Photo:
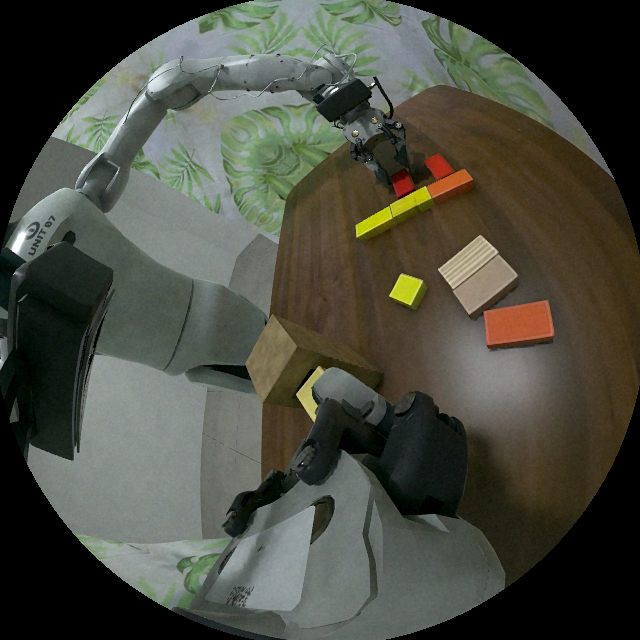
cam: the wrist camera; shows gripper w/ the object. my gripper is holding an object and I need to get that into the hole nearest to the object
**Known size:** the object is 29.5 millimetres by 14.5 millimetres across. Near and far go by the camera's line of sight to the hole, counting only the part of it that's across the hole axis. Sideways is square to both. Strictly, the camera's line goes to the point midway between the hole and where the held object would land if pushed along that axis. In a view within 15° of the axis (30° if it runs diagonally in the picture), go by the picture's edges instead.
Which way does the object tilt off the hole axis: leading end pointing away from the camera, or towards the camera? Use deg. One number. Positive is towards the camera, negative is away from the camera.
-1.8
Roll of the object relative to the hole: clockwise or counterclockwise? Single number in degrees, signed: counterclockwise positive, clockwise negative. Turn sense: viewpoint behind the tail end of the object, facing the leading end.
-8.1
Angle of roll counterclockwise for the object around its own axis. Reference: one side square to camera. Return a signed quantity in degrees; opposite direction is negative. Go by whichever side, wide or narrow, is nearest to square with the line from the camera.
+21.5
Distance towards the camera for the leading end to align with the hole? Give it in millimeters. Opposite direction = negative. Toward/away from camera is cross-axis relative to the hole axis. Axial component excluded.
-2.5
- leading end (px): [313, 382]
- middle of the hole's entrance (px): [307, 385]
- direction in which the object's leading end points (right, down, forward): [-0.47, -0.40, 0.78]
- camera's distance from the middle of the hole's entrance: 17.9 cm
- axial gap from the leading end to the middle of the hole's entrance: 3.0 mm
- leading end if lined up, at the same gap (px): [309, 387]
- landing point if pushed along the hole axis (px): [311, 380]
